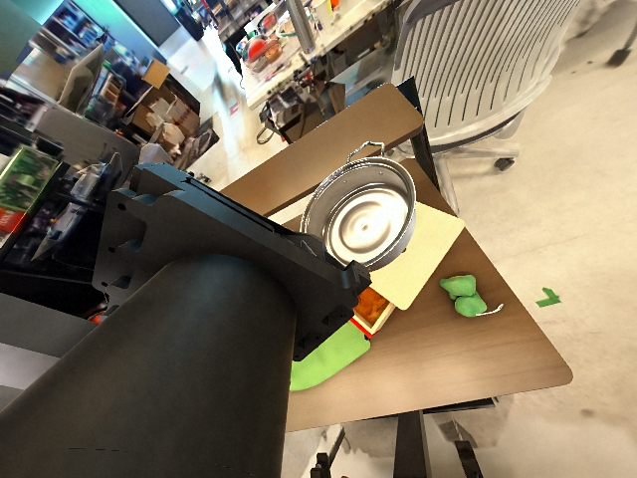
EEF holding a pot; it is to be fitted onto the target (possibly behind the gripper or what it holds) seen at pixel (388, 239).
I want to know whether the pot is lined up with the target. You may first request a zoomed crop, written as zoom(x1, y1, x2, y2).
zoom(170, 120, 510, 460)
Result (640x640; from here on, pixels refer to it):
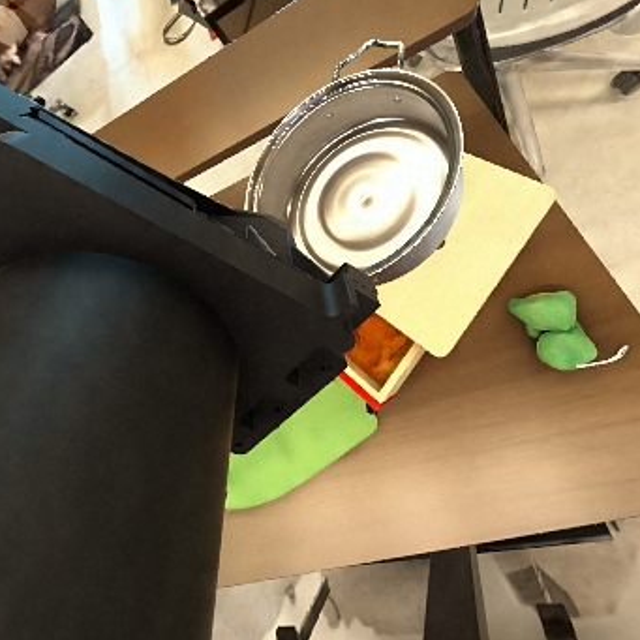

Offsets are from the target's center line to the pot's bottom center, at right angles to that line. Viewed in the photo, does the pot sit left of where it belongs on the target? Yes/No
Yes

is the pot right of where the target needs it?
no

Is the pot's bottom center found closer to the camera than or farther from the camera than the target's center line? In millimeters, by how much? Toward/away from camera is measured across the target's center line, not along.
Closer, 27 mm

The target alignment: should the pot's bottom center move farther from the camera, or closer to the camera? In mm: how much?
Farther, 27 mm

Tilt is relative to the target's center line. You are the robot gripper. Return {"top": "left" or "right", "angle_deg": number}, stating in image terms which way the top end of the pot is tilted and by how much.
{"top": "left", "angle_deg": 12}
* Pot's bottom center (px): [364, 200]
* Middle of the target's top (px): [411, 224]
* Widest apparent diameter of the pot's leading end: 184 px
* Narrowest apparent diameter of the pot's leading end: 147 px
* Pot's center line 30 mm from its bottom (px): [333, 170]
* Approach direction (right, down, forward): [0.41, 0.31, 0.86]

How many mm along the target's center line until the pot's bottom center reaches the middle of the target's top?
Unclear at this size: probably 123 to 155 mm. A closer look would help.
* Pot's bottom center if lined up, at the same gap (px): [385, 138]
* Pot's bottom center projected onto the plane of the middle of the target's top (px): [399, 263]
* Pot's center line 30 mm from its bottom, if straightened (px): [349, 172]
